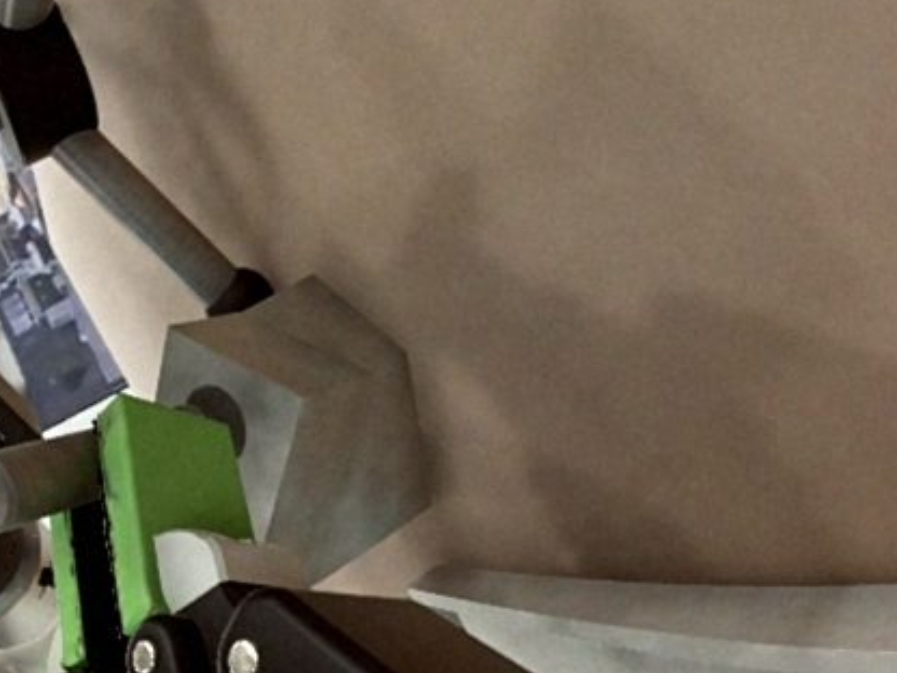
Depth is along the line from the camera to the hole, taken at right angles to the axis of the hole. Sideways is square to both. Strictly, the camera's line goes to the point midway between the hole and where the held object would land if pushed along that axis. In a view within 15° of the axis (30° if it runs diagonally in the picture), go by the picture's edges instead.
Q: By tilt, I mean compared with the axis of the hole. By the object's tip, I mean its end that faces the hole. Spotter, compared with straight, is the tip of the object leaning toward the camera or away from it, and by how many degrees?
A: Away from the camera, 9°

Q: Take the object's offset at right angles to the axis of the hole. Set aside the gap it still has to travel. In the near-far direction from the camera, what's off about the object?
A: It's too near the camera.
